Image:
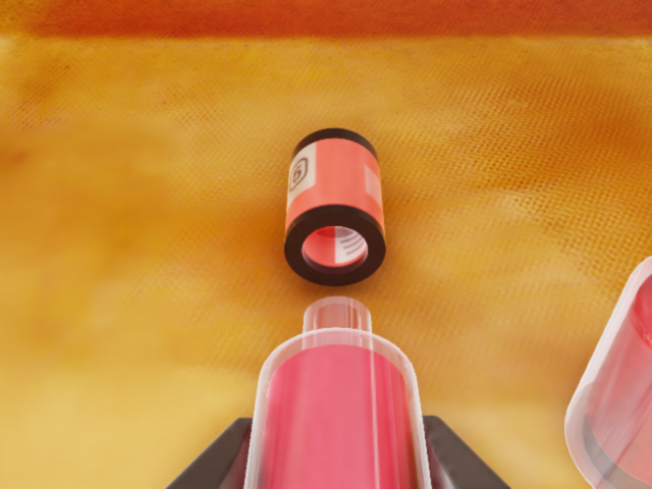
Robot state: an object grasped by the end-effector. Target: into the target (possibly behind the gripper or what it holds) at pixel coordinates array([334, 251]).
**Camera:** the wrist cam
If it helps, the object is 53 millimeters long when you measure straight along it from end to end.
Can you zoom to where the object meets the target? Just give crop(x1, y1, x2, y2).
crop(130, 139, 480, 489)
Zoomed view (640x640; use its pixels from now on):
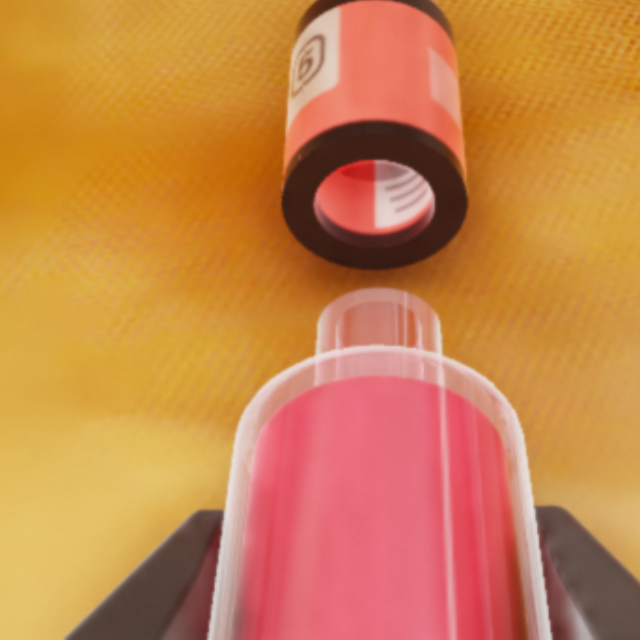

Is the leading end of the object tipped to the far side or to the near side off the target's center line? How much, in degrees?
0 deg

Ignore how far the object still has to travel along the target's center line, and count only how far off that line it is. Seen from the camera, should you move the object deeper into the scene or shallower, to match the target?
Shallower

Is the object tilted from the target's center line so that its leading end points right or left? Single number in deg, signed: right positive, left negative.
0
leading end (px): (378, 329)
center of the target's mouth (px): (374, 205)
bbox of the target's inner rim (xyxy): [314, 160, 434, 248]
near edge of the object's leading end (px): (378, 287)
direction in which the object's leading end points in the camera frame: [0.01, -0.67, 0.74]
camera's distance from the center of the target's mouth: 14.0 cm
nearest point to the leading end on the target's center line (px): (375, 319)
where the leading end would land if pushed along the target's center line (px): (377, 215)
